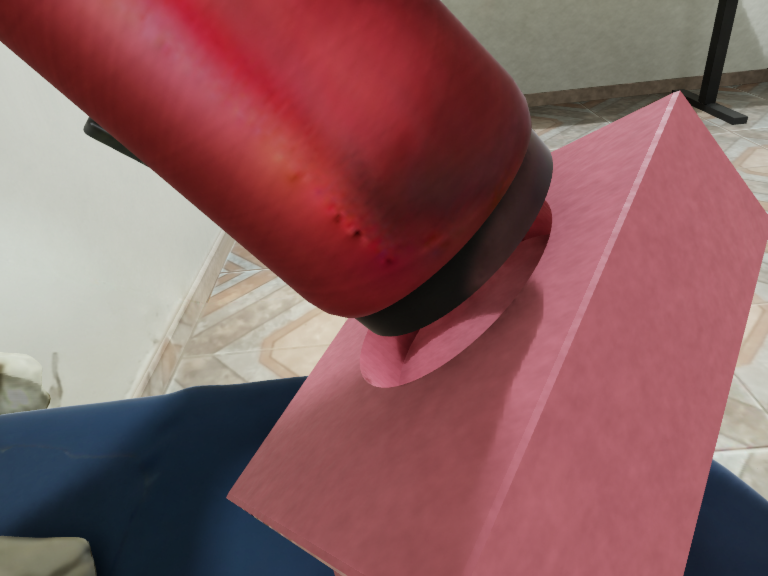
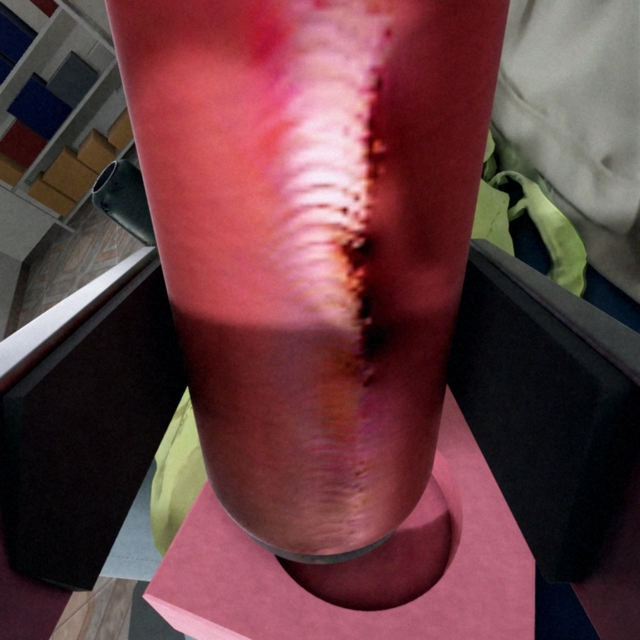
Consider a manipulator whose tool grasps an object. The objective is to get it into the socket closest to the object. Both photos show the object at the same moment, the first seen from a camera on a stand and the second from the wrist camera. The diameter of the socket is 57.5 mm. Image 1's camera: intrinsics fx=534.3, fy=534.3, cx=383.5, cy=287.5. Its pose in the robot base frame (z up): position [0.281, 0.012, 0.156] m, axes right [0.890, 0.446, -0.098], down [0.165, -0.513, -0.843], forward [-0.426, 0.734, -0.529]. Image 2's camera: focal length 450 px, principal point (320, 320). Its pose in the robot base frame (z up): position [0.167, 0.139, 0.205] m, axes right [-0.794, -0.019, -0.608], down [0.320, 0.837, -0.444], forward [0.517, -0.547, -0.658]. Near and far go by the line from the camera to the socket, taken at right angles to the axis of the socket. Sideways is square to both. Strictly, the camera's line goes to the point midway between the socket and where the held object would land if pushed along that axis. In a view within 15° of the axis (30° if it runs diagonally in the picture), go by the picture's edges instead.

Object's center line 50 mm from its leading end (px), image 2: (317, 327)
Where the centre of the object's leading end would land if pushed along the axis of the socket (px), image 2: (319, 485)
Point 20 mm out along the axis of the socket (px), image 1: (386, 226)
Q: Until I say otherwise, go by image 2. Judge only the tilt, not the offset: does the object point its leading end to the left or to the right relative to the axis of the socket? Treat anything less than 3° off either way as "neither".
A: neither
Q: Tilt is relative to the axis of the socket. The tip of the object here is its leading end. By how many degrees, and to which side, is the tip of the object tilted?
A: 2° to the right
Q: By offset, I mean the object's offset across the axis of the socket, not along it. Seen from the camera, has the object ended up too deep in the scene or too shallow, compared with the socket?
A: Too deep
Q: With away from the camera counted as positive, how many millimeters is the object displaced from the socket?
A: 1 mm
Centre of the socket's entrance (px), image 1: (446, 285)
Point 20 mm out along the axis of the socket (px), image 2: (366, 461)
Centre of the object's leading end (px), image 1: (447, 233)
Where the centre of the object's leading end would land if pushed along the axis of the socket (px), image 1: (483, 271)
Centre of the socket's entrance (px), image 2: (360, 494)
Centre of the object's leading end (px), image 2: (319, 466)
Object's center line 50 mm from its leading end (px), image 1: (253, 50)
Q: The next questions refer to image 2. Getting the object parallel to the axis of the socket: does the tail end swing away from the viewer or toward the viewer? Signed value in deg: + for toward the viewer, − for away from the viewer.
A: +5
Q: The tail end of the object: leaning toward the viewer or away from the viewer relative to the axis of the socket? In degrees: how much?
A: Away, 5°
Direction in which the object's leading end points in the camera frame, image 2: [0.01, 0.77, 0.64]
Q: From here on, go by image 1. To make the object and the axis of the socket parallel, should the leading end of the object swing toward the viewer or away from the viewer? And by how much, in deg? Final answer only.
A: Toward, 5°
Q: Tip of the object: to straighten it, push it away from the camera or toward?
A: Toward
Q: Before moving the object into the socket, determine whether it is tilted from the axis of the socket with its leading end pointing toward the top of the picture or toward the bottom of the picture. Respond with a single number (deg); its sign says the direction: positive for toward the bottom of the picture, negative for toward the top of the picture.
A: -2
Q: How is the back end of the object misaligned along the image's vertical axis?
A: Tilted down
